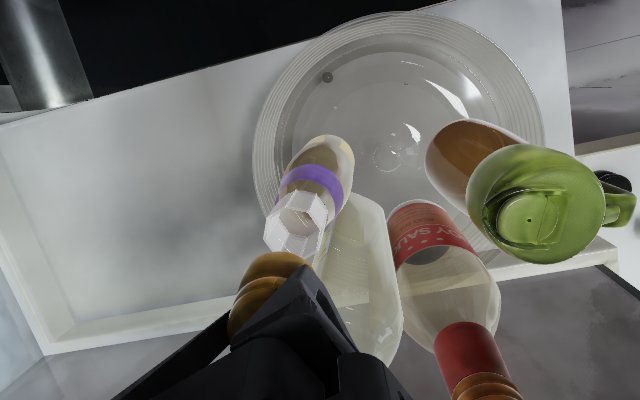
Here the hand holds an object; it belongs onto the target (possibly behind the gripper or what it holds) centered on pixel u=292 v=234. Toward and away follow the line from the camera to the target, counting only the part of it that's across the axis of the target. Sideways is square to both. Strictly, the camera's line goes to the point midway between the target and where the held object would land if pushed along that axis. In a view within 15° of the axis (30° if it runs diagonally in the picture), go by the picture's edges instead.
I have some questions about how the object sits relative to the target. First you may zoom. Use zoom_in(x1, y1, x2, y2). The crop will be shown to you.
zoom_in(180, 190, 370, 380)
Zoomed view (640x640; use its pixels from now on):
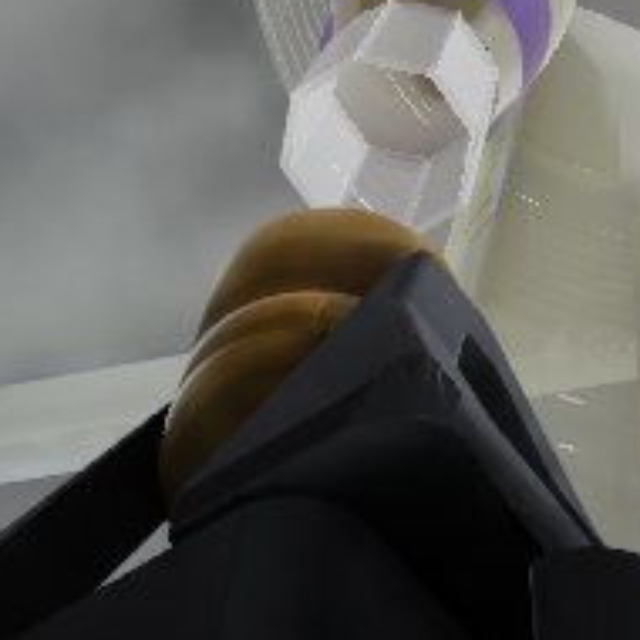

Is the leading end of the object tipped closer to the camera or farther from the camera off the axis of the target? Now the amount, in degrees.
3° closer

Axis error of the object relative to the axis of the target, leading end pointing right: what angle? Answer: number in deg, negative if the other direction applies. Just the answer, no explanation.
-7

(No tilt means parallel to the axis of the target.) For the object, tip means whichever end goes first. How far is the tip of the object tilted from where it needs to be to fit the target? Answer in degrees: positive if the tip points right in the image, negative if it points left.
-7°

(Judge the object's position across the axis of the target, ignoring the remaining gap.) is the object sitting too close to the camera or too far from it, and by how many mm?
too far from the camera, 19.7 mm
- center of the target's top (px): (379, 150)
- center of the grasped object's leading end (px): (338, 314)
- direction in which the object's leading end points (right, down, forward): [0.01, -0.37, 0.93]
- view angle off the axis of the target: 23°
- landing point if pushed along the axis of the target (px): (353, 279)
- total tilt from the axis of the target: 8°
